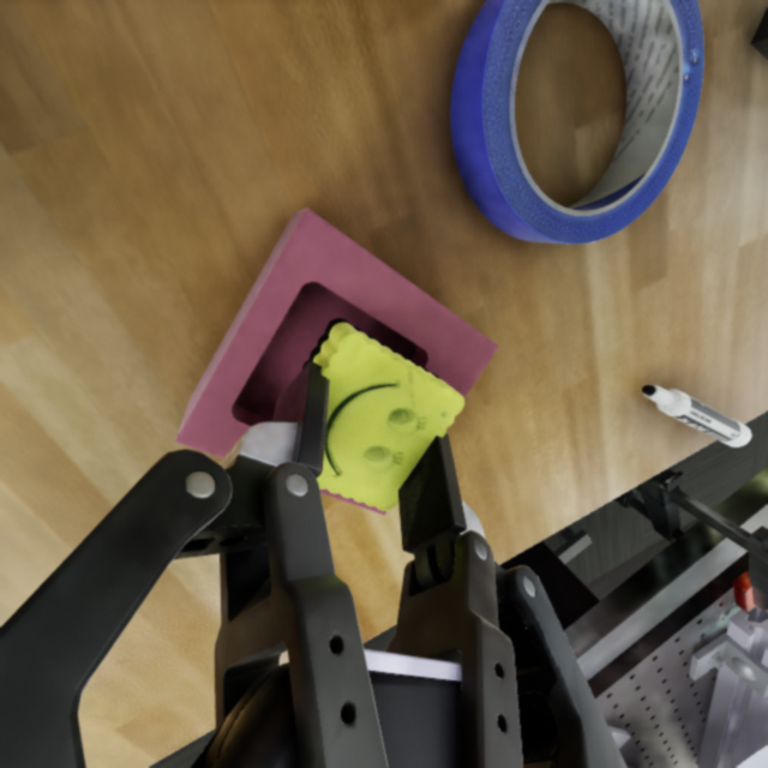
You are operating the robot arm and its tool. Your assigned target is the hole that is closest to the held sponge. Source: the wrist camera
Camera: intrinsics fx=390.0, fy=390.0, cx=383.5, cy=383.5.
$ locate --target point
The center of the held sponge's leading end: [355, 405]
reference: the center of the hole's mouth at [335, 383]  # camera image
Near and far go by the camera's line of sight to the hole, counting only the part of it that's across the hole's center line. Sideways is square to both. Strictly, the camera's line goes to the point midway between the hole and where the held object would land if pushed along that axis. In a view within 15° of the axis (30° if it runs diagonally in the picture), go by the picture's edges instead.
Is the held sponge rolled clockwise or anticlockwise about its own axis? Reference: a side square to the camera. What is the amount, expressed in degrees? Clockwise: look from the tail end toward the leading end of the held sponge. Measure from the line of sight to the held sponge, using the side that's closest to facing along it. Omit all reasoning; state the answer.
anticlockwise, 29°

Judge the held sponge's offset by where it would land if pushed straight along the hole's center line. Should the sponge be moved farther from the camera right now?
No

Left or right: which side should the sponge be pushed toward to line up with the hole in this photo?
left

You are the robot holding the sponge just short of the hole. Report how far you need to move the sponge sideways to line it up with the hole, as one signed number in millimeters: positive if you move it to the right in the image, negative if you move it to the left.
-2.3 mm

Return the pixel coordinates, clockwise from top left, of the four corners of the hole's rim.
[307, 276], [432, 354], [357, 469], [226, 416]

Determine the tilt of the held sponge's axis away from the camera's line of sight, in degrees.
29°

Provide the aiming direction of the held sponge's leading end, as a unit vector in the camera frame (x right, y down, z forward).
[-0.32, -0.36, 0.88]

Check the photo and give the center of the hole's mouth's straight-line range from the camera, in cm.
14.5 cm

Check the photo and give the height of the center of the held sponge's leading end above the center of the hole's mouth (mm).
4.5 mm

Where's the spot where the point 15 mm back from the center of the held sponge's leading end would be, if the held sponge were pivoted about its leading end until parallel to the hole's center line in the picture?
[366, 423]

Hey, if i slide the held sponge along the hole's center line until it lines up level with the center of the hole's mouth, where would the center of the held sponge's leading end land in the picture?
[352, 400]

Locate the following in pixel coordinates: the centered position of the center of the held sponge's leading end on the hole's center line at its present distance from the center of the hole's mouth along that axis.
[338, 388]

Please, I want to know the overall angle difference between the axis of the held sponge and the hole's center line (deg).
1°

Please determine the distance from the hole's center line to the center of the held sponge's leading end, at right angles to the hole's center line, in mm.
10.1 mm
